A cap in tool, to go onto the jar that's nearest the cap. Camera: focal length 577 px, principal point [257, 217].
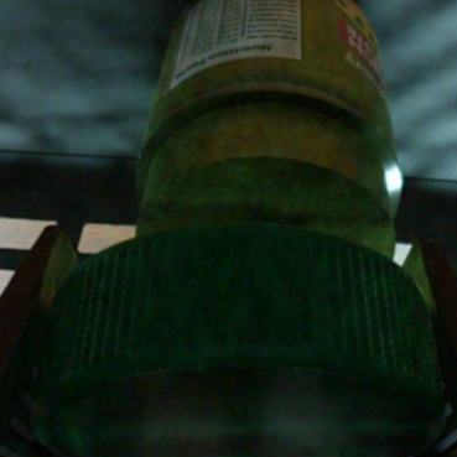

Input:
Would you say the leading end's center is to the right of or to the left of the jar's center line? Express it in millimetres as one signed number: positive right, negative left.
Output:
-4.0
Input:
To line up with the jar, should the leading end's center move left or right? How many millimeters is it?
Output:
4.0 mm right
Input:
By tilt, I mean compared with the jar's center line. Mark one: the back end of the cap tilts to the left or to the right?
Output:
right
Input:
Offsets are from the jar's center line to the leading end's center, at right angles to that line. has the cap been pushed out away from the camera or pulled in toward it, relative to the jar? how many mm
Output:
pulled in toward the camera, 11.4 mm
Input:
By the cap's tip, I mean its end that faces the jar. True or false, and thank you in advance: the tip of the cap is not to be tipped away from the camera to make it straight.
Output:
False
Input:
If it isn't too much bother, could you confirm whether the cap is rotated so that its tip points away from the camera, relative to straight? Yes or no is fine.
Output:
No
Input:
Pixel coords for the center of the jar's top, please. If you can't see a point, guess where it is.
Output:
[264, 254]
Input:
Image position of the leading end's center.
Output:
[240, 329]
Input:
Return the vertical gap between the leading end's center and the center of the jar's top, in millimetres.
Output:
27.3
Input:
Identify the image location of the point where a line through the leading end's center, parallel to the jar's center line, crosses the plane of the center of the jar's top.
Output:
[249, 220]
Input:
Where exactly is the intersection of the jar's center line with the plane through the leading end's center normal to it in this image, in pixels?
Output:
[259, 361]
